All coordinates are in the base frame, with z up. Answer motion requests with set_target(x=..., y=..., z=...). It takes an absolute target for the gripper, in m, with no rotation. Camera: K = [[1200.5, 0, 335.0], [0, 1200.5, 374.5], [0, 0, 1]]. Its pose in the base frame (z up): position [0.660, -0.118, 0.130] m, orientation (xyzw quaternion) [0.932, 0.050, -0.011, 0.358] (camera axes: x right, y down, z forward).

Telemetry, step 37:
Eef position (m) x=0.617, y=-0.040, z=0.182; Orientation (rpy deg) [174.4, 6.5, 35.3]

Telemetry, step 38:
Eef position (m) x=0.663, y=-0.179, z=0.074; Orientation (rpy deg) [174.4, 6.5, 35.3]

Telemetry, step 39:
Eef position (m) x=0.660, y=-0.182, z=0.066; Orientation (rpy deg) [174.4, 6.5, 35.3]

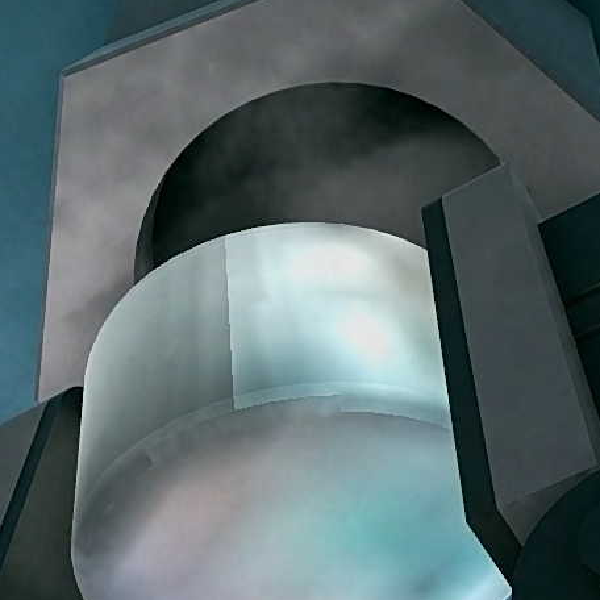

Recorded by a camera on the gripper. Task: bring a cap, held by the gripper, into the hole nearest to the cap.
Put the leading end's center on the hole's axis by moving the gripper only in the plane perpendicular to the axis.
set_target(x=0.663, y=-0.179, z=0.065)
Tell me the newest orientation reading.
[174.4, 6.5, 35.3]
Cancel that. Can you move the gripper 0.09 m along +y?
set_target(x=0.660, y=-0.092, z=0.066)
